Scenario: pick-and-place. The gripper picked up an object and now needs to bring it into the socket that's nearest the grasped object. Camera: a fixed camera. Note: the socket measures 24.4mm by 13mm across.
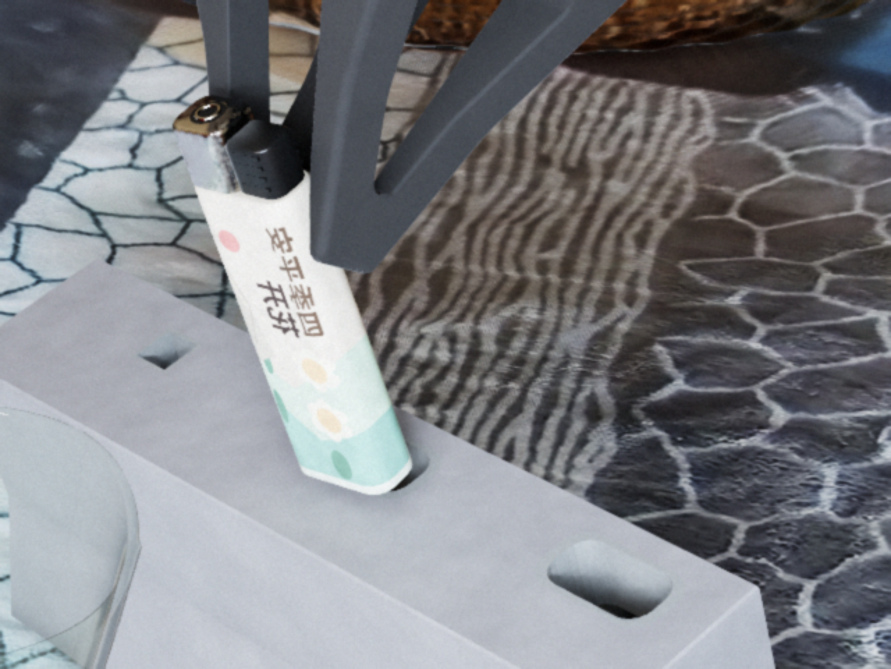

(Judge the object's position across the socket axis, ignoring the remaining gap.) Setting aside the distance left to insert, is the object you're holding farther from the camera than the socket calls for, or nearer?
Nearer
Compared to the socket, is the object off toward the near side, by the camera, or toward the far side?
Toward the near side, 4 mm.
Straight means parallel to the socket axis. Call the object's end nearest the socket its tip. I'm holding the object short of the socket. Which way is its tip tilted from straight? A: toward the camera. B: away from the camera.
A
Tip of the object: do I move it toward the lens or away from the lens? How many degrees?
Away from the lens, 2°
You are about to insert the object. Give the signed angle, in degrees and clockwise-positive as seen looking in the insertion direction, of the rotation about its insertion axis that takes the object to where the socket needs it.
+7°
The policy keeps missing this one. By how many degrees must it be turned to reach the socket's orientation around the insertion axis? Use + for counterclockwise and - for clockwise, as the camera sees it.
-7°
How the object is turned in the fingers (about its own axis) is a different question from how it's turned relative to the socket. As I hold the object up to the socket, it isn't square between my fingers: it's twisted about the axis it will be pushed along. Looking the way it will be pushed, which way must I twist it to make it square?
Clockwise
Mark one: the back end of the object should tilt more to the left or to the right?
right
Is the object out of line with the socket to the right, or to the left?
left
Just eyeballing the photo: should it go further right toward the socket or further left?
It should go further right.
